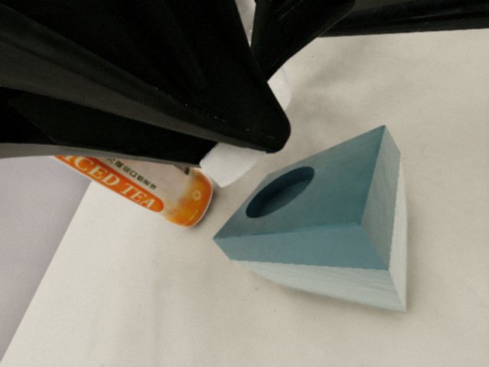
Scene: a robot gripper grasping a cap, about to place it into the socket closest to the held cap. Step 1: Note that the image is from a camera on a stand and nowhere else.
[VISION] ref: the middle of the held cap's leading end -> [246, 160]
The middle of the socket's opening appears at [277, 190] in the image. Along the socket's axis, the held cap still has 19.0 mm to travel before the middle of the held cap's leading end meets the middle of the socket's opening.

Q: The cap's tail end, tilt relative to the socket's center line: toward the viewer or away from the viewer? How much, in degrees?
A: 5° toward

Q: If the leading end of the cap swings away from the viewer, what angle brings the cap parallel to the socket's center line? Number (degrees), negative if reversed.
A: -5

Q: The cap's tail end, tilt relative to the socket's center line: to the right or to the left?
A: Left

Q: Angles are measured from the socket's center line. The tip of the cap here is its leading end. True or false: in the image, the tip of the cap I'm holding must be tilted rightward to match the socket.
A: False

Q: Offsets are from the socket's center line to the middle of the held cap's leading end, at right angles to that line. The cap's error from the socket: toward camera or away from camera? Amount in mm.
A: Toward camera, 2.3 mm.

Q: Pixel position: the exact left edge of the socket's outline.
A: [245, 213]

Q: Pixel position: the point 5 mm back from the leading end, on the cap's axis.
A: [238, 151]

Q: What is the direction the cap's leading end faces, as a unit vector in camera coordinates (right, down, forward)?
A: [0.67, 0.69, 0.26]

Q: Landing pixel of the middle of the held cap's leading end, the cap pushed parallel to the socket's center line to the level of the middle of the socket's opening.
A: [273, 196]

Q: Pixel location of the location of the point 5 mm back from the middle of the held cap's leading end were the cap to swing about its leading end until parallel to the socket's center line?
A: [239, 150]
